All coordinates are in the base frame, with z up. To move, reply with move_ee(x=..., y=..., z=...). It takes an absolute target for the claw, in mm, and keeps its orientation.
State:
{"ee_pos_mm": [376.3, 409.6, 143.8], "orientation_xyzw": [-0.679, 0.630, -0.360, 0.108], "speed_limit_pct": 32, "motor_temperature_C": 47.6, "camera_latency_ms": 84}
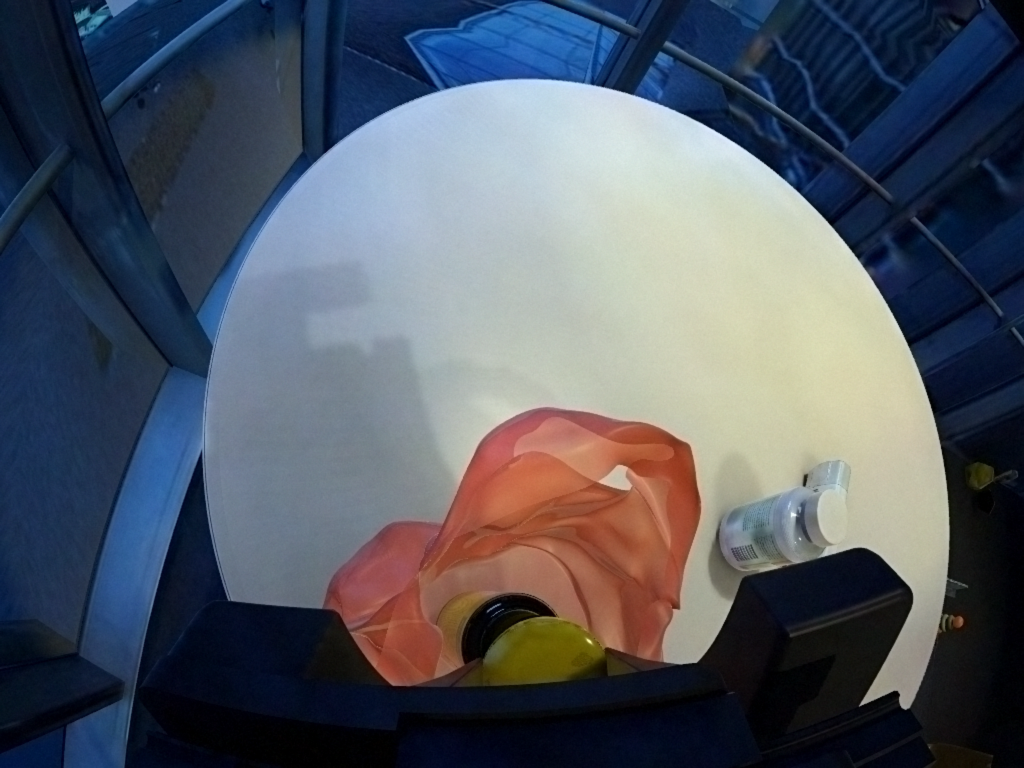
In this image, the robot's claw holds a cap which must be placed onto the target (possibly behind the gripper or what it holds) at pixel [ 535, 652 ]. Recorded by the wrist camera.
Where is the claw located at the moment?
[376.3, 409.6, 143.8]
